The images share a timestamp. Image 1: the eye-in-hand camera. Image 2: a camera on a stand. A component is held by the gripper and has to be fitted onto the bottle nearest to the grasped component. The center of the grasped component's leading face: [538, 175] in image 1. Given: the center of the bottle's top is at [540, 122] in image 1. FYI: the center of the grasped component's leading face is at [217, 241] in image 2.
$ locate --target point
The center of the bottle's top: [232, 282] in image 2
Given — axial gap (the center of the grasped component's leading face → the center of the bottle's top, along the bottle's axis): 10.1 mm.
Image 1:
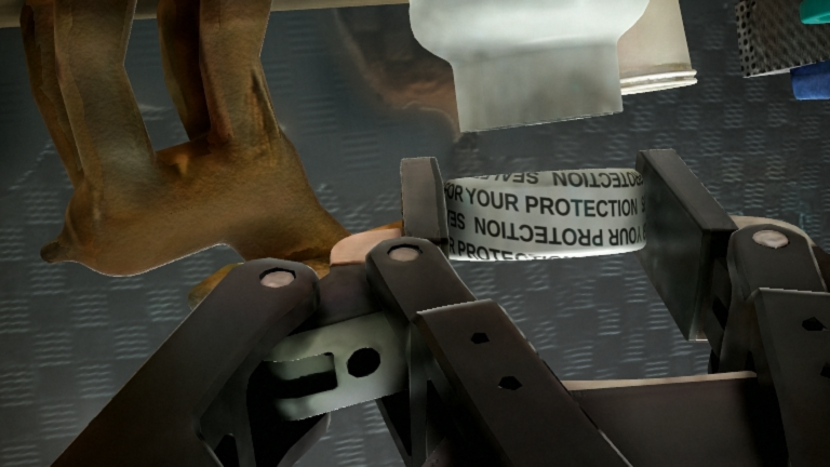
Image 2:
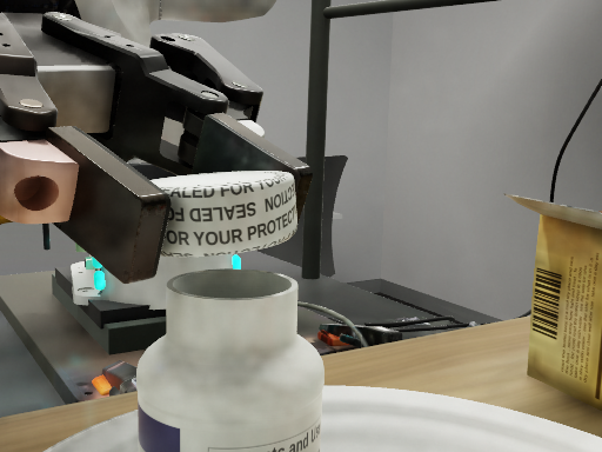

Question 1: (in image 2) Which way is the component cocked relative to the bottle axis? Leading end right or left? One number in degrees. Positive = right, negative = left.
5
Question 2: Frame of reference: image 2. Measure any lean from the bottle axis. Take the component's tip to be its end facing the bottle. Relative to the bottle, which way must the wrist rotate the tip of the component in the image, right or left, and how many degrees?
Left, 5 degrees
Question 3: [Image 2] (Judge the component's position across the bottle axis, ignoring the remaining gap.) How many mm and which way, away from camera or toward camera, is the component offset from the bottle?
0.9 mm away from the camera.
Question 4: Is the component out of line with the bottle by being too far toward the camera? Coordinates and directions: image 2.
No
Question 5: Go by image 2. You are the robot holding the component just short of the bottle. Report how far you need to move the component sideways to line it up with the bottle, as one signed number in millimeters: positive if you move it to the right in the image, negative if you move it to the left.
+3.9 mm
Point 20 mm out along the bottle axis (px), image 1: [551, 222]
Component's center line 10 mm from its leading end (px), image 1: [541, 226]
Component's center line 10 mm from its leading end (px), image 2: [213, 200]
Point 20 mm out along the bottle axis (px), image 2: [233, 201]
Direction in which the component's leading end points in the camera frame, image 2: [0.06, 0.98, 0.16]
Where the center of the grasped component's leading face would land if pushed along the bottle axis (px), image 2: [216, 281]
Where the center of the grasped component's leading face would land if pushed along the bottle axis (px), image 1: [532, 123]
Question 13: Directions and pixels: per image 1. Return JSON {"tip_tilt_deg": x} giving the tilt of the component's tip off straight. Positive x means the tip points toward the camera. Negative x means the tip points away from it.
{"tip_tilt_deg": -4}
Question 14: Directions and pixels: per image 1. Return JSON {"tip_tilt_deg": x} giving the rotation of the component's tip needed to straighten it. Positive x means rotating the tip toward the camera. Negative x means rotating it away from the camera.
{"tip_tilt_deg": 4}
